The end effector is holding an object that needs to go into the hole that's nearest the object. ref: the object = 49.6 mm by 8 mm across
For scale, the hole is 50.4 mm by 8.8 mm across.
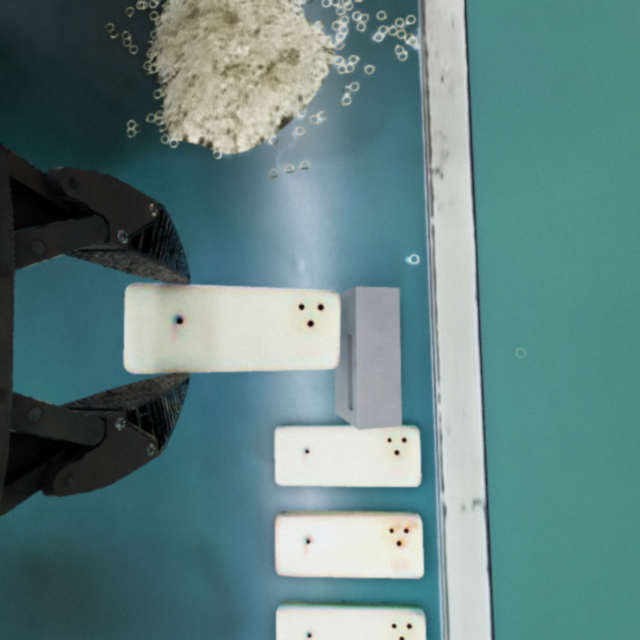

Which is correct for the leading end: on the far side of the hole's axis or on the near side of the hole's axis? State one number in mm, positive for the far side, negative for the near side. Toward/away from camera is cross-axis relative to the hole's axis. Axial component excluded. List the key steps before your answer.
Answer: Leading end at [339, 329], hole at [350, 371]
Gap along the axis ≈ 10.6 mm
Pushed straight in, it lands at [354, 329]
Its miss has a component of 5.8 px to the near side
Scale that way ≈ 0.53 px/mm
Offset = 5.8 / 0.53 = 10.9 mm
So: -10.9

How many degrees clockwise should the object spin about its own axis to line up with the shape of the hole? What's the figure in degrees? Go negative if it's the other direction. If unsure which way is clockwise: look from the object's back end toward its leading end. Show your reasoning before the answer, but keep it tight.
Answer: Across its leading end, its midline runs from [338, 365] to [339, 294]
Matched to the hole, that would run from [339, 365] to [339, 294]
So it's rolled about 2° clockwise
So: -2

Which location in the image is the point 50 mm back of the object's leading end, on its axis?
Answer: [259, 328]

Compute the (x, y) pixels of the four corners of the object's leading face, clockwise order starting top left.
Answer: [337, 294], [341, 293], [340, 365], [336, 364]

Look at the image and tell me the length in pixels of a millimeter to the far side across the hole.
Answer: 0.5

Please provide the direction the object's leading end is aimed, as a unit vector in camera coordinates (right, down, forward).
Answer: [0.97, 0.02, 0.26]

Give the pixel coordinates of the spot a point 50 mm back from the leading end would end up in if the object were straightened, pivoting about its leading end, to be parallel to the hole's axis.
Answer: [259, 329]
